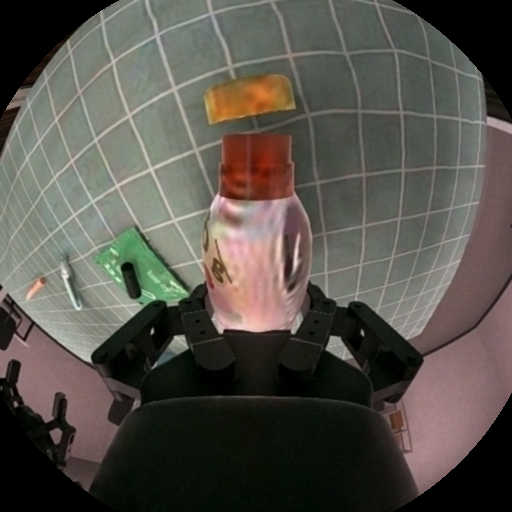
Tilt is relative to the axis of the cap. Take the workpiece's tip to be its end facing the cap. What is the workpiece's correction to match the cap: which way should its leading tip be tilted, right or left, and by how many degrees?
Left, 10 degrees
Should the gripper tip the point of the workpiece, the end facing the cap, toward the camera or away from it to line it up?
Toward the camera
